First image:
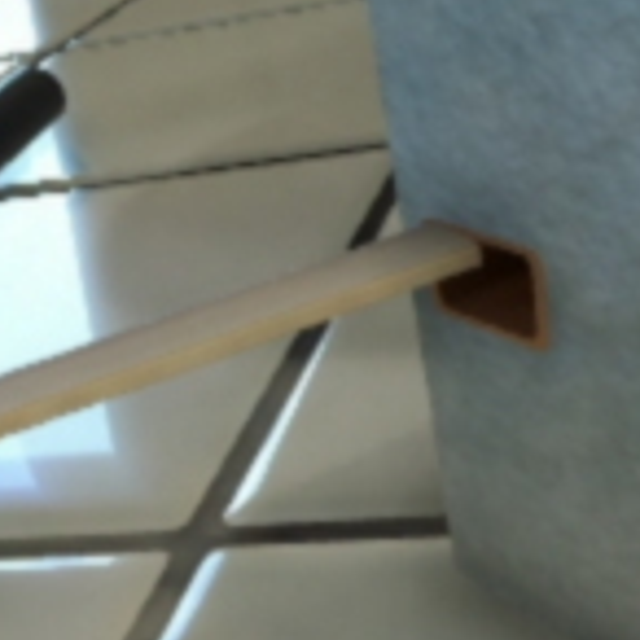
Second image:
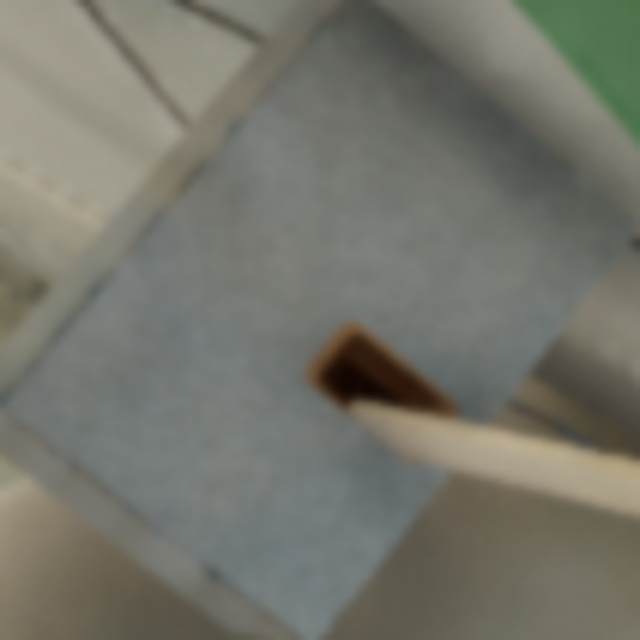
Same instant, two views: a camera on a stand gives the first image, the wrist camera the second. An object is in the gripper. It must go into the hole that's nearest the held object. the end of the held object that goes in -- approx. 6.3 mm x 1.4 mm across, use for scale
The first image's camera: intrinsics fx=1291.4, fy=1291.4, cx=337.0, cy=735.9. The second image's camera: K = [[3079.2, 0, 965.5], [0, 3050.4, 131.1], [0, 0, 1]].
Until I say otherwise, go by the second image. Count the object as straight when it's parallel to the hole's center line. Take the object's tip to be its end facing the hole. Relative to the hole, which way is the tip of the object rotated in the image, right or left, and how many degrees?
Left, 8 degrees
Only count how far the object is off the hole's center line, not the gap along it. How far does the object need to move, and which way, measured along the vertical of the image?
2.9 mm toward the top
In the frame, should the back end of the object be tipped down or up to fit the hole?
up
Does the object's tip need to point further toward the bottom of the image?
Yes
